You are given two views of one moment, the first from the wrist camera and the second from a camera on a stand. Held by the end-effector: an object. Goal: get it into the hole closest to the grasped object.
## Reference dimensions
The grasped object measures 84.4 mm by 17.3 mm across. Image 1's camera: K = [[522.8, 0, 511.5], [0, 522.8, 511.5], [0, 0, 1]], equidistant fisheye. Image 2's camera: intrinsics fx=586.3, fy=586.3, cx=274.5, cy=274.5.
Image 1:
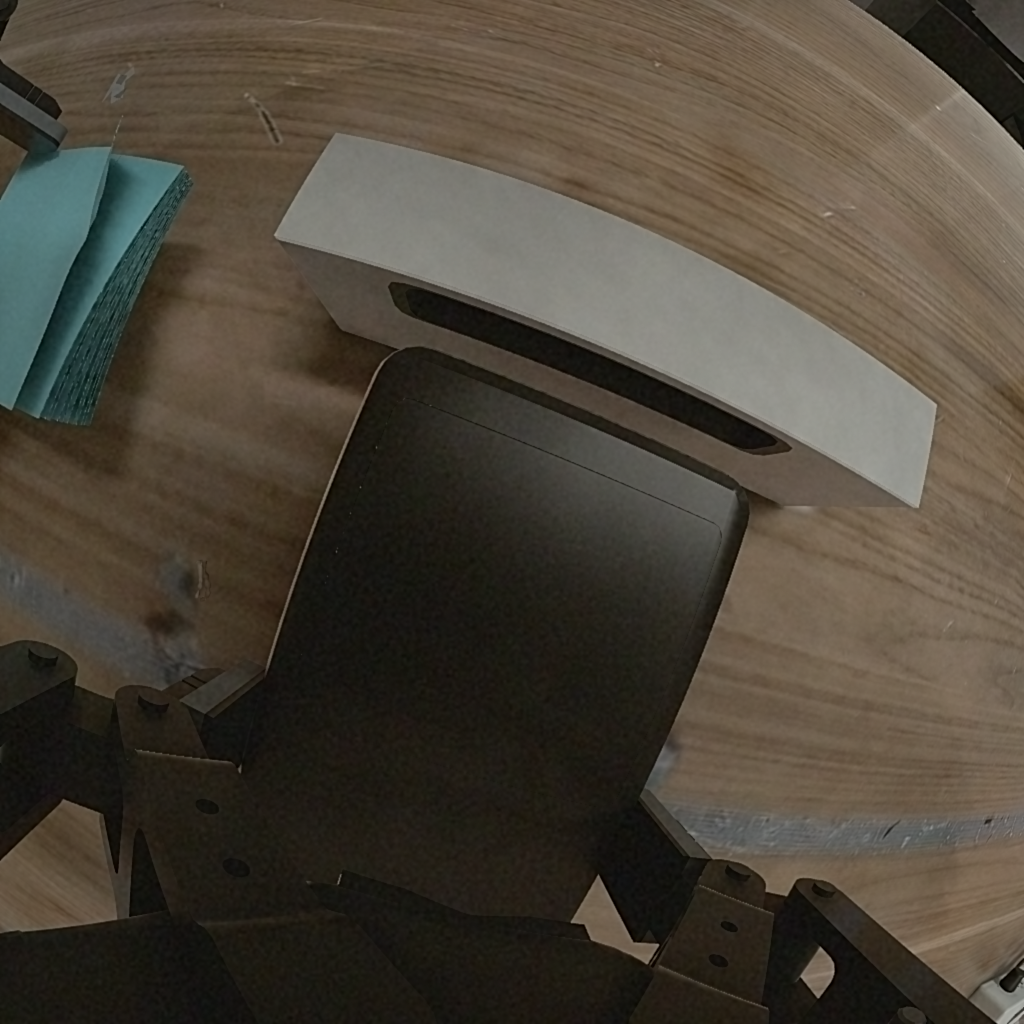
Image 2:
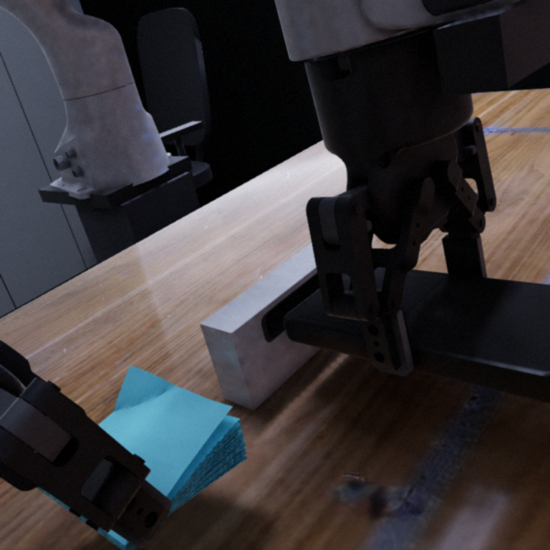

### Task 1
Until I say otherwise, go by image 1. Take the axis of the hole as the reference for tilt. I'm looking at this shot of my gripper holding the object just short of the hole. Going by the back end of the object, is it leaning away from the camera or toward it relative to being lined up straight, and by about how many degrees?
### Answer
Toward the camera, 3°
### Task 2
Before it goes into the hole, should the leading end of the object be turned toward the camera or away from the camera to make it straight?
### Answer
toward
